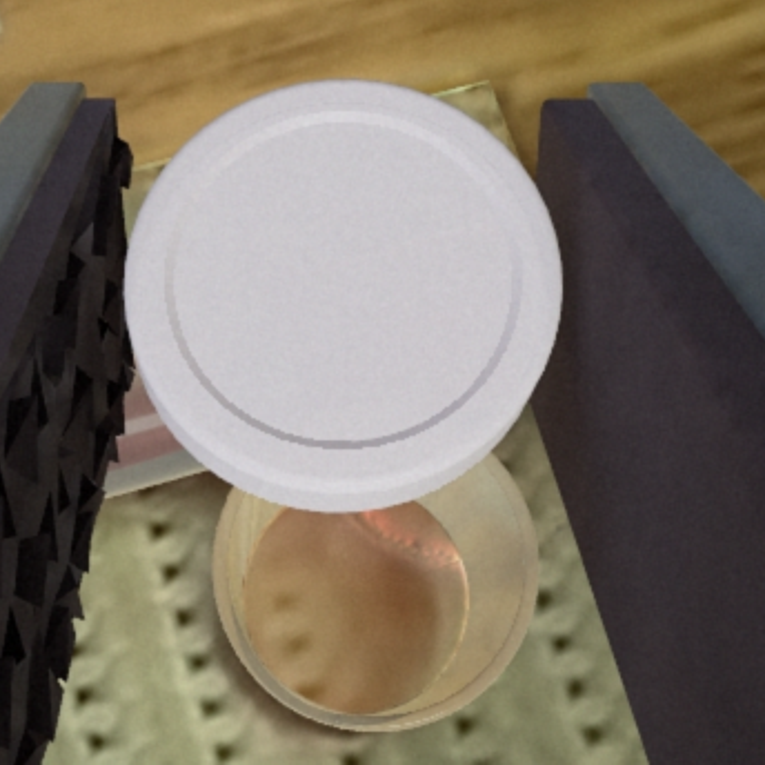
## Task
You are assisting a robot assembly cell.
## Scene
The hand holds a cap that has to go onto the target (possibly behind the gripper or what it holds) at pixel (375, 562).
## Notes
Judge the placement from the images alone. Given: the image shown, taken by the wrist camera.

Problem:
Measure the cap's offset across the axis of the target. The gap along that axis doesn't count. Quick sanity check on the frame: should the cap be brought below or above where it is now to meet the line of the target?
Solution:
Below
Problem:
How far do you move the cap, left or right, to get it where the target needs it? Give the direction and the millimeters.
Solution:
3.0 mm right
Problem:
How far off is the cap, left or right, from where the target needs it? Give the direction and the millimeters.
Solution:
3.0 mm left
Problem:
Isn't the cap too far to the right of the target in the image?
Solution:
No
